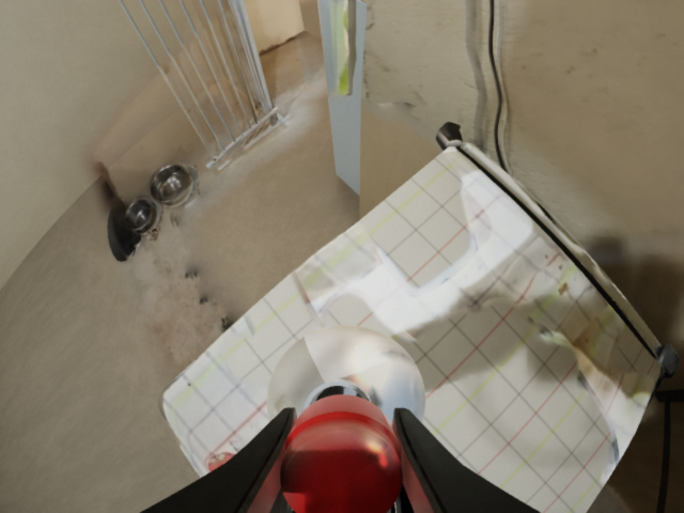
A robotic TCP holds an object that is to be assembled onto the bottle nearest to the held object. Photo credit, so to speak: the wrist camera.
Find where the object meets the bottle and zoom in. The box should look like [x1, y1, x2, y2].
[240, 320, 430, 510]
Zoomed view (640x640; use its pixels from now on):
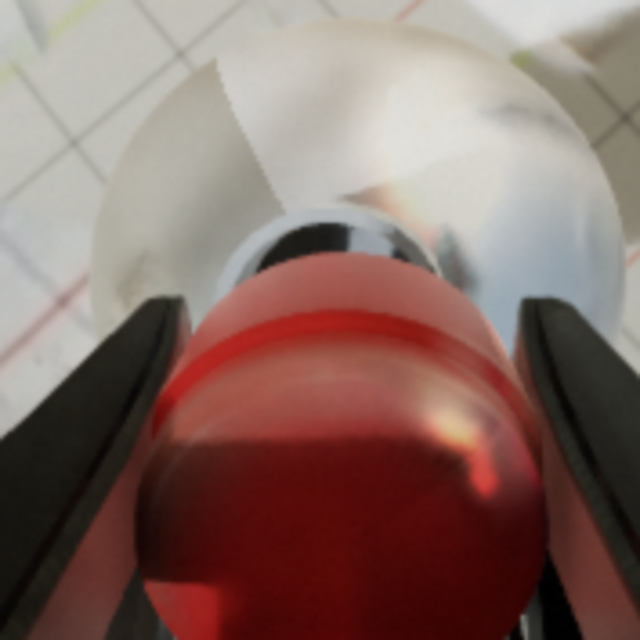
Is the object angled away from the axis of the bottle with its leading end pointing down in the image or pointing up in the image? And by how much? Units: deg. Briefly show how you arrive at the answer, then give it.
Leading end at [346, 405]
30 mm back along its center line: [340, 557]
If it were straight, that would be at [311, 500]
The difference has a component of 57.9 px down in the image
At about 15.09 px/mm, that's 57.9 / 15.09 = 3.8 mm
Its rear end leans asin(3.8 / 30) = 7° that way, so its leading end points up in the image
So: 7 degrees up
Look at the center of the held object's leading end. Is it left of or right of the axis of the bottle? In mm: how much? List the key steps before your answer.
Leading end at [346, 405], bottle at [329, 320]
Gap along the axis ≈ 13.2 mm
Pushed straight on, it lands at [355, 379]
Its miss has a component of 26.5 px right
Scale that way ≈ 10.6 px/mm
Offset = 26.5 / 10.6 = 2.5 mm
So: 2.5 mm right
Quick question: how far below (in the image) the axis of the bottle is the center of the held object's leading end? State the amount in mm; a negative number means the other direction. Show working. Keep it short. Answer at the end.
Leading end at [346, 405], bottle at [329, 320]
Gap along the axis ≈ 13.2 mm
Pushed straight on, it lands at [355, 379]
Its miss has a component of 58.8 px down in the image
Scale that way ≈ 10.05 px/mm
Offset = 58.8 / 10.05 = 5.9 mm
So: 5.9
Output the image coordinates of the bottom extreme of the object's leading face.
[346, 550]
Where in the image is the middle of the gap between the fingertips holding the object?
[346, 365]
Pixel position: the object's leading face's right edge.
[514, 401]
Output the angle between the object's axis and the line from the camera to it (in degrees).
19
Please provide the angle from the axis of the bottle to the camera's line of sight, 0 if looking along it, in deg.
9
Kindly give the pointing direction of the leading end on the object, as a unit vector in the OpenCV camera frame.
[0.01, 0.20, 0.98]
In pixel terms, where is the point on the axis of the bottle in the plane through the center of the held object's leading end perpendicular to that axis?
[316, 339]
